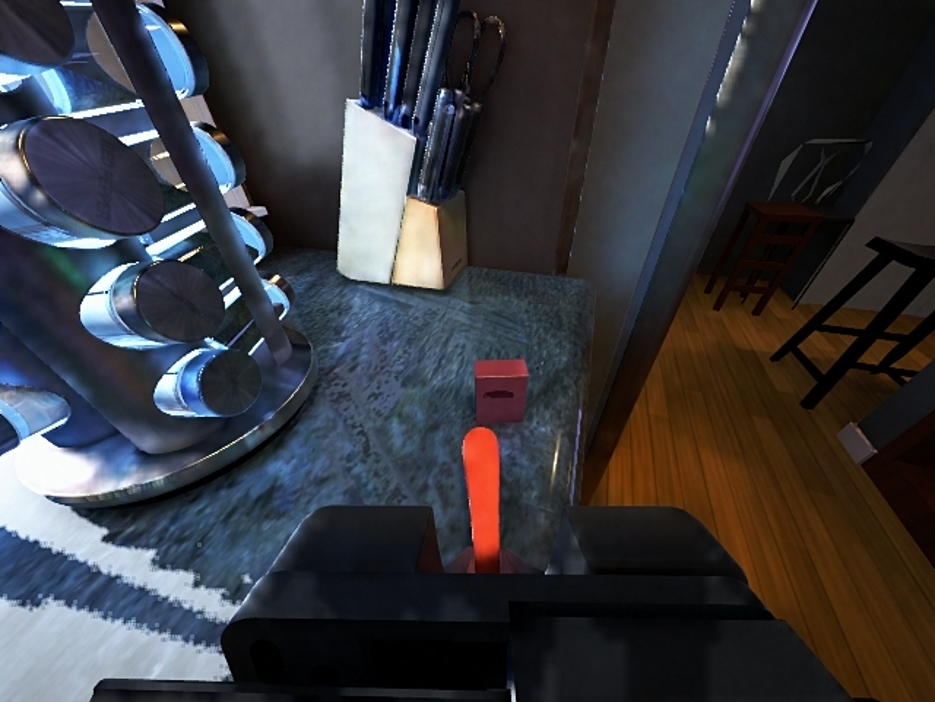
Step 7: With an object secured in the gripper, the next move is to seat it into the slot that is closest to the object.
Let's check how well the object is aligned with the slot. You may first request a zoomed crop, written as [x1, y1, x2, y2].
[380, 340, 610, 570]
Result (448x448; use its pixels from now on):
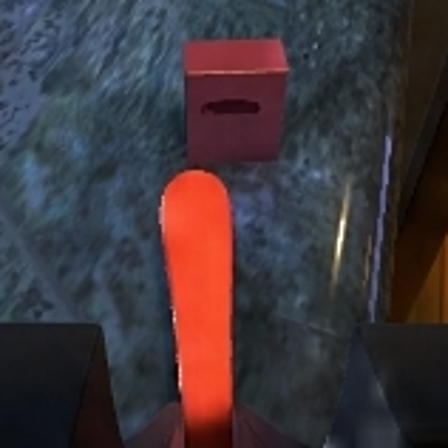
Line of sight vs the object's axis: 52.7 deg

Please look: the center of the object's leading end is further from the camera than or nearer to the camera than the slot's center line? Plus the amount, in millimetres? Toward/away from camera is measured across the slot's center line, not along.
Nearer, 4.4 mm

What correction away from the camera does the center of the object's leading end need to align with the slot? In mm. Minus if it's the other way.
4.4
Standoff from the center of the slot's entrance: 33.6 mm
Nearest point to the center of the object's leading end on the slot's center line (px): (240, 178)
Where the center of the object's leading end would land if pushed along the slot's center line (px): (190, 102)
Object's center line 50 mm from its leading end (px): (205, 325)
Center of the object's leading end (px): (194, 174)
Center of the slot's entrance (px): (230, 107)
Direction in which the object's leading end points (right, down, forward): [-0.02, -0.62, 0.79]
